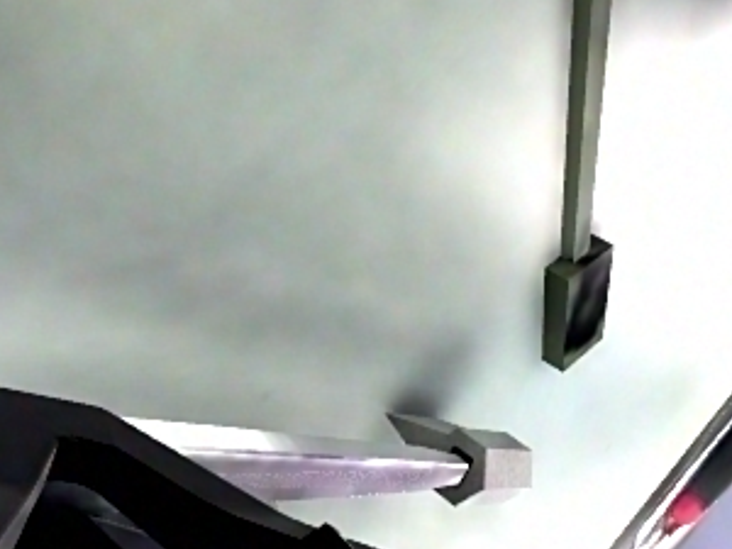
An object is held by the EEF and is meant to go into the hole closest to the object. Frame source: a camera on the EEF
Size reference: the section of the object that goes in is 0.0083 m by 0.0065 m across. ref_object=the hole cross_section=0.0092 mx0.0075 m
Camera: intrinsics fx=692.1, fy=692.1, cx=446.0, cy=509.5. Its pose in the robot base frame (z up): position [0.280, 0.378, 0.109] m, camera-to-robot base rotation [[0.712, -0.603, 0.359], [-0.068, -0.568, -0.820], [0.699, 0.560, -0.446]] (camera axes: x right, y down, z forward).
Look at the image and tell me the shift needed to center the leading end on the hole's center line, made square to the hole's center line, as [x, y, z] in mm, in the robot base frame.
[-1.0, -1.1, -3.3]

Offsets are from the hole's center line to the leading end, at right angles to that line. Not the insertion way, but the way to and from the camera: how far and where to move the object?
3.6 mm farther from the camera

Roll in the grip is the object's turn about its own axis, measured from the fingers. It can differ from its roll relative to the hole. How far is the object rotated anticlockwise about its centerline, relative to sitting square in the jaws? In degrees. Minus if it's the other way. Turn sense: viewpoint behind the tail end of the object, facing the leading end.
-5

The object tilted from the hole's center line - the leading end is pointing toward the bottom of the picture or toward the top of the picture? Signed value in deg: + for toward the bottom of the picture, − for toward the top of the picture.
0

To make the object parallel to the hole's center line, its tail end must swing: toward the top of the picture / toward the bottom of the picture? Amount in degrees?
0°

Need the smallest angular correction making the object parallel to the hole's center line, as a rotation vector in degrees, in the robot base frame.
[0, 0, 0]

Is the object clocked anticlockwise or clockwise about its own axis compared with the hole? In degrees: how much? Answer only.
7° clockwise

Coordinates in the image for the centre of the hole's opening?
[455, 467]

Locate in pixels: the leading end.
[456, 469]

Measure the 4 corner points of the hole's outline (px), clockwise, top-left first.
[453, 443], [474, 459], [457, 490], [437, 474]

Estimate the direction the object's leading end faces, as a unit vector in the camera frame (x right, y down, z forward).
[0.56, -0.04, 0.83]

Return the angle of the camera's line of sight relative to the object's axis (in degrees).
33

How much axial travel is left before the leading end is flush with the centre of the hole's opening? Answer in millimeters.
4.9 mm

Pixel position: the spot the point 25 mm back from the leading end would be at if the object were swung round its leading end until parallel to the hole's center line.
[392, 469]

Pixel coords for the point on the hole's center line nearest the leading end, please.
[444, 467]

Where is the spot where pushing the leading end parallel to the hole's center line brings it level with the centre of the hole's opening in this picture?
[467, 469]

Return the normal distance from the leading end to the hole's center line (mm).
3.7
